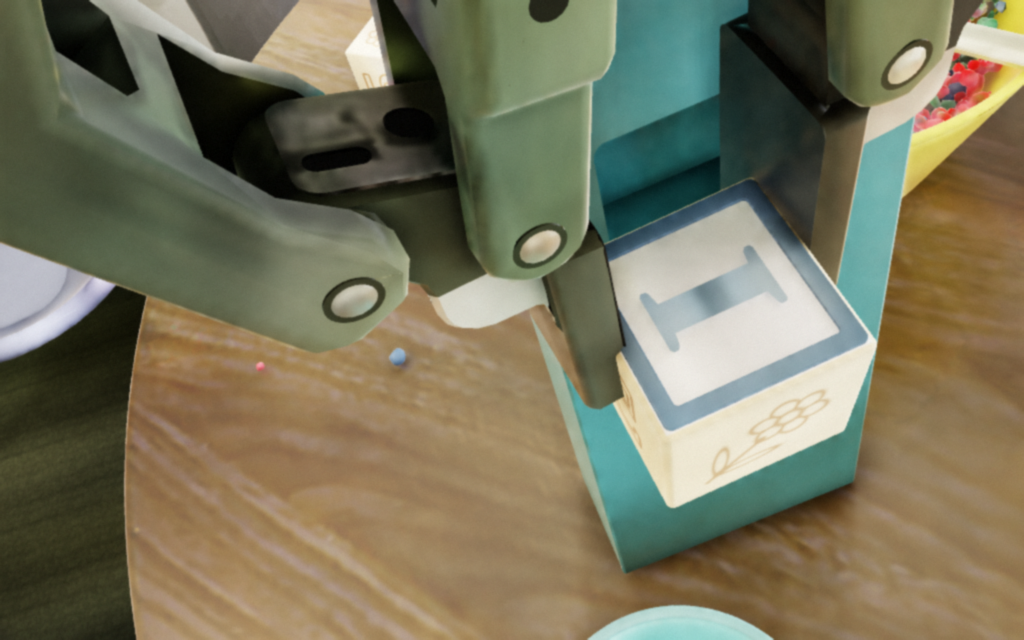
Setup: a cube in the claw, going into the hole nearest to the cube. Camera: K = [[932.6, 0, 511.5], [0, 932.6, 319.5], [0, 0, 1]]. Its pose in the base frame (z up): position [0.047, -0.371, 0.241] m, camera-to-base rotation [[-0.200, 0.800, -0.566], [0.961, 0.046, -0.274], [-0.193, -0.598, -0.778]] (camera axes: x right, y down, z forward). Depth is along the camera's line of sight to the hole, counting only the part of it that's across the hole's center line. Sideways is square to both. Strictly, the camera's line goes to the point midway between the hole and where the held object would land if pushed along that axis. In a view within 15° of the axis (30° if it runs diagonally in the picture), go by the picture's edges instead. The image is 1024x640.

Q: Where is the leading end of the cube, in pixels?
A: (661, 269)
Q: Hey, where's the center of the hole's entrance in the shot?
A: (693, 183)
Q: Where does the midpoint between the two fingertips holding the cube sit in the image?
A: (678, 303)
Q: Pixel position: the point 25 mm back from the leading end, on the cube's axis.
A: (743, 411)
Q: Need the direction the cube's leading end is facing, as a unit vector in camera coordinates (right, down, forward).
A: [-0.36, -0.79, 0.49]
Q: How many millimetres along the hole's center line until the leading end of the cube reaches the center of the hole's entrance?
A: 13.2 mm
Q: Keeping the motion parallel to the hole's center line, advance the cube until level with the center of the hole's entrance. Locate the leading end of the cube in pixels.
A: (628, 211)
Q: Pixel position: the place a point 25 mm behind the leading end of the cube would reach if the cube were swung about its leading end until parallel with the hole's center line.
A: (738, 399)
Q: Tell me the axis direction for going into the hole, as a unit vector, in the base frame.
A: [-0.87, -0.50, 0.00]
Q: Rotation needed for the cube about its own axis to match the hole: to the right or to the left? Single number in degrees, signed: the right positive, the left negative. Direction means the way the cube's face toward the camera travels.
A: 1
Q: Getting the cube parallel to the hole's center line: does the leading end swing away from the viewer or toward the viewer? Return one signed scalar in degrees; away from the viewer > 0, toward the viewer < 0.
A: 9
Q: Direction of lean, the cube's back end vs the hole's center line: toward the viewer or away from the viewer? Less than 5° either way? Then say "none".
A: Away
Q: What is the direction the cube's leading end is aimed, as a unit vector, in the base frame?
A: [-0.84, -0.52, 0.16]
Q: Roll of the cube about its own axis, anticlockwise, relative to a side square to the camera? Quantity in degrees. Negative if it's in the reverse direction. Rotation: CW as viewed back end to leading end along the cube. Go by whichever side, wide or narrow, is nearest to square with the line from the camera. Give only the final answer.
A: -13
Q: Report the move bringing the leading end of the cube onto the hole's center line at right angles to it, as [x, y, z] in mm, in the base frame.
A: [-5.5, 9.7, 0.8]
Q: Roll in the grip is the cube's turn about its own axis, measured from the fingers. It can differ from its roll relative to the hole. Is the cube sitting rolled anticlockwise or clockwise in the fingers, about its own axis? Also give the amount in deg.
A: Anticlockwise, 1°
